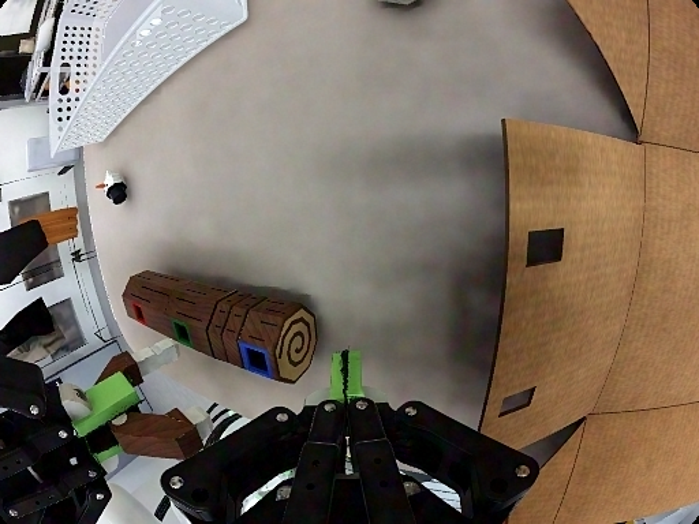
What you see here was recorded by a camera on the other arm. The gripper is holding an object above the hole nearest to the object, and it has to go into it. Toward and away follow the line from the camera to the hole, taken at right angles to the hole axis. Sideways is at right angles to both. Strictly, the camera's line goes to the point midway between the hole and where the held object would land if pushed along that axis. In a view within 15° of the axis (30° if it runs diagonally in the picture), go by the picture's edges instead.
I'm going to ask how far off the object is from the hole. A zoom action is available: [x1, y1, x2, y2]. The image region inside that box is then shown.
[100, 270, 240, 410]
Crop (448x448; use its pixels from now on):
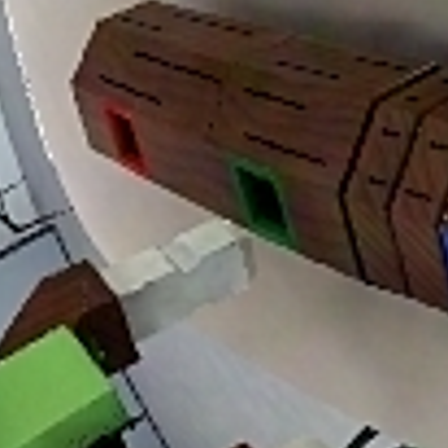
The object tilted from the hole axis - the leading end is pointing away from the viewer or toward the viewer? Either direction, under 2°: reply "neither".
toward
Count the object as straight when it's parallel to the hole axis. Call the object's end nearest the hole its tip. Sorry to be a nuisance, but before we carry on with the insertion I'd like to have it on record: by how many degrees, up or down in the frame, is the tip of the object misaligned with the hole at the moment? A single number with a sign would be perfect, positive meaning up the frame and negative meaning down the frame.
-5.8°
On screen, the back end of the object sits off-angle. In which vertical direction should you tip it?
Down
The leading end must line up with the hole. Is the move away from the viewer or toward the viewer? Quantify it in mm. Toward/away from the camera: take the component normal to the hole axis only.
Hard to tell from this view: somewhere between 0.0 mm and 11.0 mm away. I'd look again from closer, or from another side.
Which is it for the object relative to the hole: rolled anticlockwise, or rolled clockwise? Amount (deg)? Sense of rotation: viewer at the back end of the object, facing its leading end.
Unclear from this view: probably between 33.0° clockwise and 4.0° anticlockwise. A closer look or another angle would help.
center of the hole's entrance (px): (262, 203)
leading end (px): (245, 246)
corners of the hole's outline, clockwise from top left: (237, 168), (272, 183), (288, 238), (253, 222)
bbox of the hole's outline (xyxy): [237, 168, 288, 238]
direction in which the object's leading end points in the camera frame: [0.52, -0.24, 0.82]
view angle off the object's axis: 71.7°
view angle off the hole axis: 63.7°
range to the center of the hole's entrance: 22.6 cm
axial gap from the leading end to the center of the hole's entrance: 10.4 mm
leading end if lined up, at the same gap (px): (228, 224)
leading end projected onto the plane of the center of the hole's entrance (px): (279, 225)
